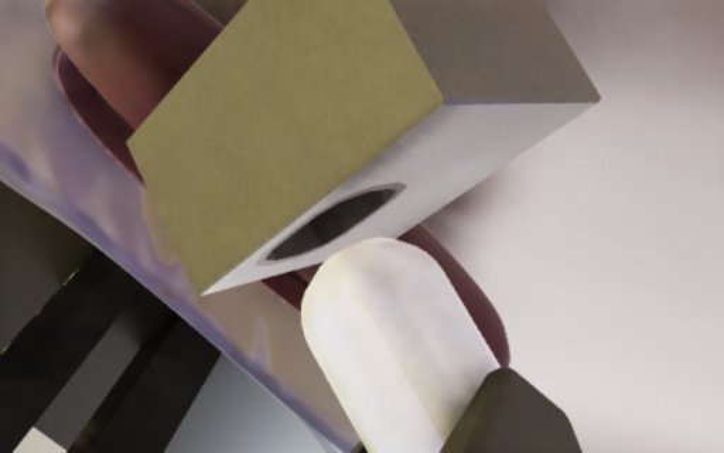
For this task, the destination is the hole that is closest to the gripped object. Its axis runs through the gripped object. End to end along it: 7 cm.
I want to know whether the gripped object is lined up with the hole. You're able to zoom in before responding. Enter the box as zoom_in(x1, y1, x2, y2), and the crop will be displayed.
zoom_in(80, 23, 510, 453)
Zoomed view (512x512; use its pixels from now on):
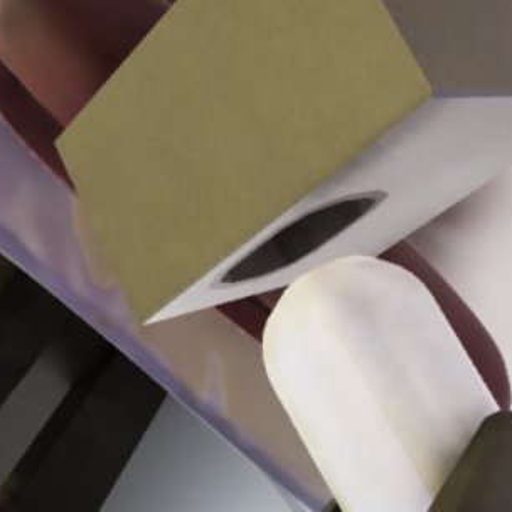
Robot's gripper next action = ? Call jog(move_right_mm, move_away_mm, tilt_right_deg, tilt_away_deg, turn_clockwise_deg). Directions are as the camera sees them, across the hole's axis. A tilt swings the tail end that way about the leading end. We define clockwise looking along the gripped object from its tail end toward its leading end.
jog(0.1, 15.7, -3, -3, 0)
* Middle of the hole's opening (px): [297, 241]
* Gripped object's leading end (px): [312, 272]
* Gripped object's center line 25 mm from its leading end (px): [410, 441]
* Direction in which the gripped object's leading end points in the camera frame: [-0.50, -0.86, 0.13]
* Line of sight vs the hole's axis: 78°
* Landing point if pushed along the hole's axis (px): [285, 219]
